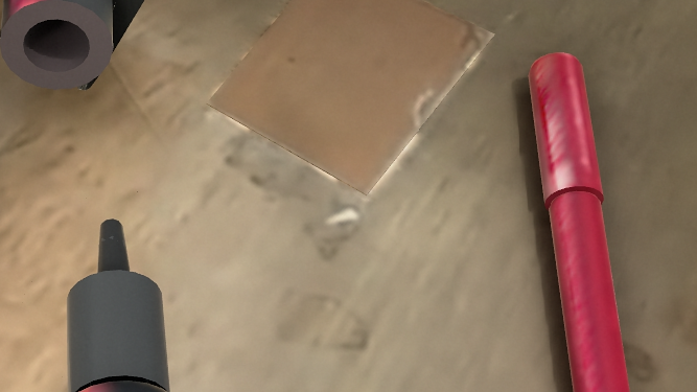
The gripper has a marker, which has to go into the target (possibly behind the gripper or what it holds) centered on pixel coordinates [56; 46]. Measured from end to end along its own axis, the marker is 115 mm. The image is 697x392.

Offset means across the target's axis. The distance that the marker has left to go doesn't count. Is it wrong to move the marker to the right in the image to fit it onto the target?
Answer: Yes
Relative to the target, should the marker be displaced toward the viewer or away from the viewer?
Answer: Toward the viewer
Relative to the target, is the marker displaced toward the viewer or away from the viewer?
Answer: Away from the viewer
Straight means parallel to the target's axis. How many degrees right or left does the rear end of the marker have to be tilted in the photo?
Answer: 2° left.
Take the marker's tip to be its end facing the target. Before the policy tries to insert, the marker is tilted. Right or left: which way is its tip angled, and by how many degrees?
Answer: Left, 2 degrees
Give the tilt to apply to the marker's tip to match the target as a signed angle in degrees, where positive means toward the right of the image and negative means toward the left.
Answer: +2°
